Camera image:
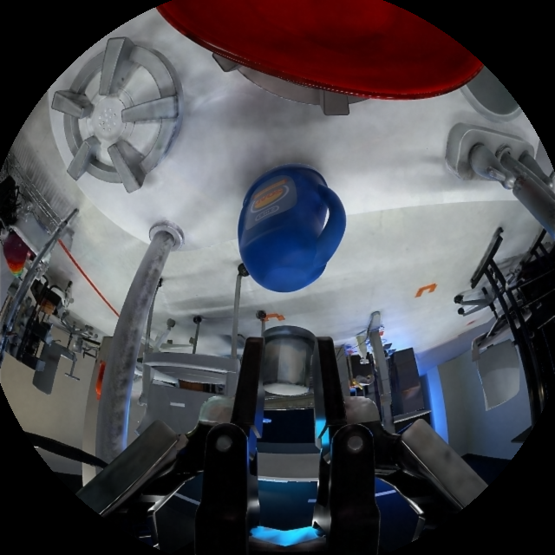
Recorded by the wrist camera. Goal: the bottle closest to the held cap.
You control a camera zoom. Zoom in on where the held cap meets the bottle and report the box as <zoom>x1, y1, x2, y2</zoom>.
<zoom>160, 200, 380, 420</zoom>
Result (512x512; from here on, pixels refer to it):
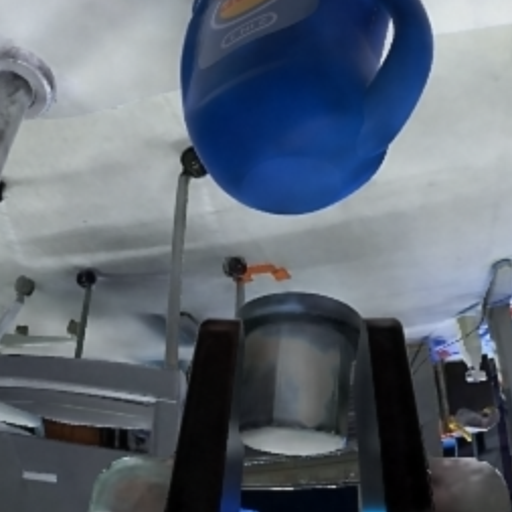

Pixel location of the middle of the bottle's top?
(293, 187)

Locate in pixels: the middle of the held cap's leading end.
(298, 327)

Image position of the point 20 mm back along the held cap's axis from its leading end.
(291, 422)

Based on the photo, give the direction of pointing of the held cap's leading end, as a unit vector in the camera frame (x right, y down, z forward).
[0.09, -0.68, 0.73]

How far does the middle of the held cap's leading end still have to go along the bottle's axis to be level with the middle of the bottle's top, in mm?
33 mm

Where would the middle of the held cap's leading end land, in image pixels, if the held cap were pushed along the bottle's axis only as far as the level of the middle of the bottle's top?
(293, 192)

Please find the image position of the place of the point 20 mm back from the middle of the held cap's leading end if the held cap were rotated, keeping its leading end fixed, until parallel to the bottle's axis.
(302, 426)

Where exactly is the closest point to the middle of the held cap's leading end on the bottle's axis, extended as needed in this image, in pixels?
(298, 324)

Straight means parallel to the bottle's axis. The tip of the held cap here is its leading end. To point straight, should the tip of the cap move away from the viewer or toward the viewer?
toward

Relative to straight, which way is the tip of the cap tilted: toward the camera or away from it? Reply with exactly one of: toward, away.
away

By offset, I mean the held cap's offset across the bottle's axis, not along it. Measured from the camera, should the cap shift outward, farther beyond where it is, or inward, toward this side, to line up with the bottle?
Inward

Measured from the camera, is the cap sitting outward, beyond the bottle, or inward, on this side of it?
Outward

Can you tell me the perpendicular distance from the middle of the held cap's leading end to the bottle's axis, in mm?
2 mm
